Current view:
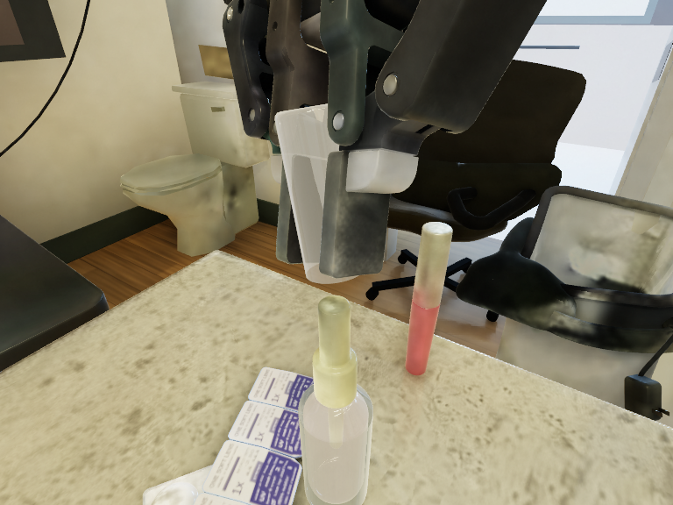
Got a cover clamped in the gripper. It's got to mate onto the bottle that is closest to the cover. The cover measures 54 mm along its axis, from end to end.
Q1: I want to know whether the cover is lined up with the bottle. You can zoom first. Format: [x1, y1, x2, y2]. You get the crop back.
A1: [260, 150, 460, 350]
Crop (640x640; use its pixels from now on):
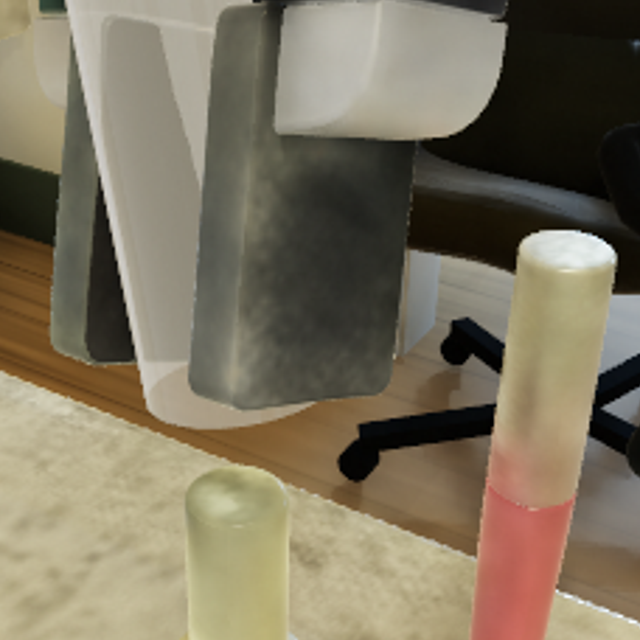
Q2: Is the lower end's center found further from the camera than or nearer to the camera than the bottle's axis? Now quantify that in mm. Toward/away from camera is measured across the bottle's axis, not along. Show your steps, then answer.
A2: Lower end at [241, 385], bottle at [236, 493]
Gap along the axis ≈ 13.3 mm
Pushed straight on, it lands at [242, 482]
Its miss has a component of 11.2 px further from the camera
Scale that way ≈ 5.49 px/mm
Offset = 11.2 / 5.49 = 2.0 mm
So: 2.0 mm further
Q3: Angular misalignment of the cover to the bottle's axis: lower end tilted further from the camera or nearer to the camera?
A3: Nearer
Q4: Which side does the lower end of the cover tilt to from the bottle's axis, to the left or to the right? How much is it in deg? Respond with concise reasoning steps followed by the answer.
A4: Lower end at [241, 385]
30 mm back along its center line: [196, 116]
If it were straight, that would be at [240, 128]
The difference has a component of 45.3 px to the left
At about 10.11 px/mm, that's 45.3 / 10.11 = 4.5 mm
Its back end leans asin(4.5 / 30) = 9° that way, so its lower end points to the right
So: 9° right
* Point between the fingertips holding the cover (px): [214, 372]
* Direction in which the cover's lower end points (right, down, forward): [0.15, 0.92, 0.35]
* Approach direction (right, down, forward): [0.00, 0.86, 0.52]
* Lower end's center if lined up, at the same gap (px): [236, 396]
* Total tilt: 13°
